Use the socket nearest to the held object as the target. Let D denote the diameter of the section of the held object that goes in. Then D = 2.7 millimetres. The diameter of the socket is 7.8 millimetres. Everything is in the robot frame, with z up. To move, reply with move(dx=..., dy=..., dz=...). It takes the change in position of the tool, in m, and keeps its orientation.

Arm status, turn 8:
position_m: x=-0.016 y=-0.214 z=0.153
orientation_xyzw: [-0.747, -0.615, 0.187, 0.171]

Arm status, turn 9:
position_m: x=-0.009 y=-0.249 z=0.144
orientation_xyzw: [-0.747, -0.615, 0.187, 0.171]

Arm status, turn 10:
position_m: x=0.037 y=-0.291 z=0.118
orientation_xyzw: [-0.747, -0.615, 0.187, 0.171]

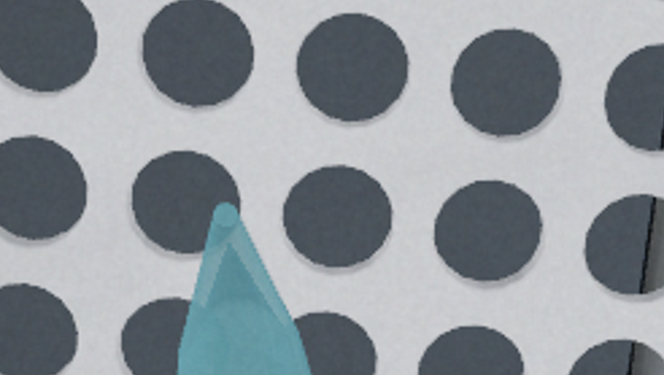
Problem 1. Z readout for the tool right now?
0.118 m
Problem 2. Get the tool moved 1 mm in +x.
move(dx=0.001, dy=0.000, dz=0.000)
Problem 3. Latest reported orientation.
[-0.747, -0.615, 0.187, 0.171]
